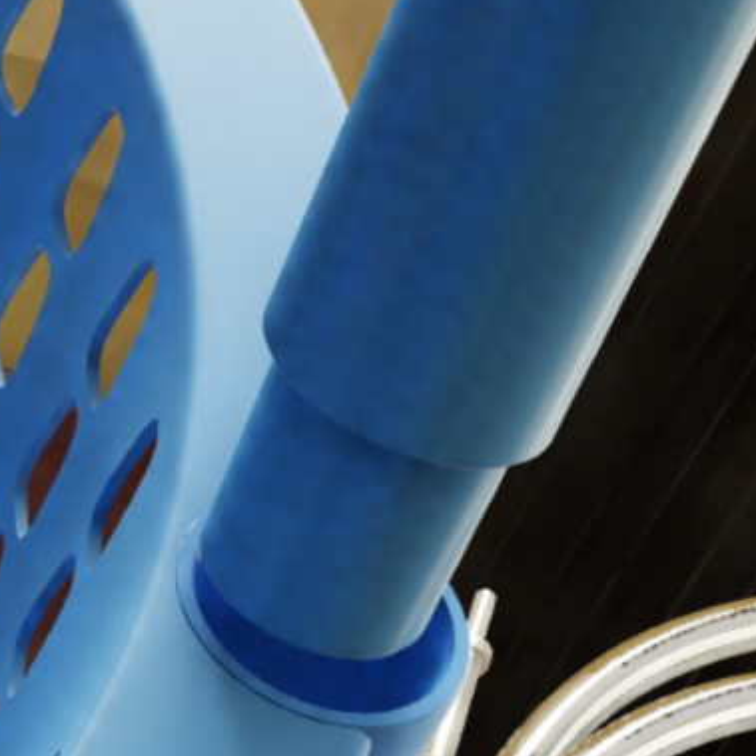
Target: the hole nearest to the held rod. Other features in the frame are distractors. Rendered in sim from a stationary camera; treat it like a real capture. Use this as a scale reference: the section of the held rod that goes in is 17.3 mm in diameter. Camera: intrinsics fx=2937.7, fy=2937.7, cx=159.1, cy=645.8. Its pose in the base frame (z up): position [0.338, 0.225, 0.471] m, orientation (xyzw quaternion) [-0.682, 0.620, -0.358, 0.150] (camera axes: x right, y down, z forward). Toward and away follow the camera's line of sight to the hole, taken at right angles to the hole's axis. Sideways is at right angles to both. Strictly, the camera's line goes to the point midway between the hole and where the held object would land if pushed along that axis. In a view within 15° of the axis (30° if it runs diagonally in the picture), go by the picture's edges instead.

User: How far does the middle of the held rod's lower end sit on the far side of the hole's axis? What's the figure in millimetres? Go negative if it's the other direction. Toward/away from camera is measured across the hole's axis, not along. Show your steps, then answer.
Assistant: Bottom at [310, 583], hole at [324, 605]
Gap along the axis ≈ 2.0 mm
Pushed straight in, it lands at [301, 602]
Its miss has a component of 8.2 px toward the camera
Scale that way ≈ 9.44 px/mm
Offset = 8.2 / 9.44 = 0.9 mm
So: -0.9

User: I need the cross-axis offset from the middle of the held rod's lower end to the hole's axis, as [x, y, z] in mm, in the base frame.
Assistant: [0.2, -1.8, 0.0]

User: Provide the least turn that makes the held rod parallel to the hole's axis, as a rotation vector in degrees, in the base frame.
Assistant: [-2, -10, 0]

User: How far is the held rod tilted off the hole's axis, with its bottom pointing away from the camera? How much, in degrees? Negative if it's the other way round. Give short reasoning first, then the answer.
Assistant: Bottom at [310, 583]
30 mm back along its center line: [475, 228]
If it were straight, that would be at [469, 271]
The difference has a component of 47.6 px away from the camera
At about 9.0 px/mm, that's 47.6 / 9.0 = 5.3 mm
Its upper end leans asin(5.3 / 30) = 10° that way, so its bottom points toward the camera
So: -10

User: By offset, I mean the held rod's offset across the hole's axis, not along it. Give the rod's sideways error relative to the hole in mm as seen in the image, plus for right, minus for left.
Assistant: -1.6 mm

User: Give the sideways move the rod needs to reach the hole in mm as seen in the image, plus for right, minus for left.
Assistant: +1.6 mm
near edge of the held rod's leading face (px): [279, 642]
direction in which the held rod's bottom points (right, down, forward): [-0.33, 0.76, 0.56]
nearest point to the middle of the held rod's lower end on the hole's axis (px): [334, 586]
